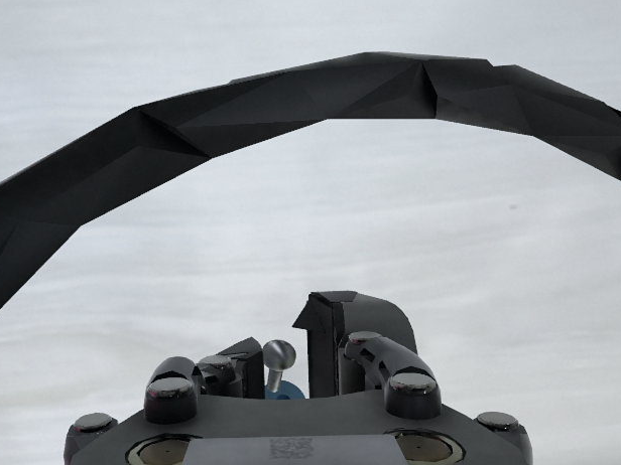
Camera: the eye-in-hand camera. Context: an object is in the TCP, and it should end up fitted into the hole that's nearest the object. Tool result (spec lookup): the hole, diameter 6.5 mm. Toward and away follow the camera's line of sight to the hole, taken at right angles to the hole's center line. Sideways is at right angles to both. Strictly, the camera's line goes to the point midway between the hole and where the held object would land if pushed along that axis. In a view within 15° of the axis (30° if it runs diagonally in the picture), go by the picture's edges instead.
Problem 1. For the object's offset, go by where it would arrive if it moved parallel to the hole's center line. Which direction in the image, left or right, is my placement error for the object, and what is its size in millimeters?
Left, 6.3 mm

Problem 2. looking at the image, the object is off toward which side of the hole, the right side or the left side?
the left side

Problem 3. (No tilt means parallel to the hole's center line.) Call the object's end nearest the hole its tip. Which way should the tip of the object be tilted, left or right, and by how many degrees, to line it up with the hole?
Left, 12 degrees

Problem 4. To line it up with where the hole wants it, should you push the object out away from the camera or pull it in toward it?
Push out
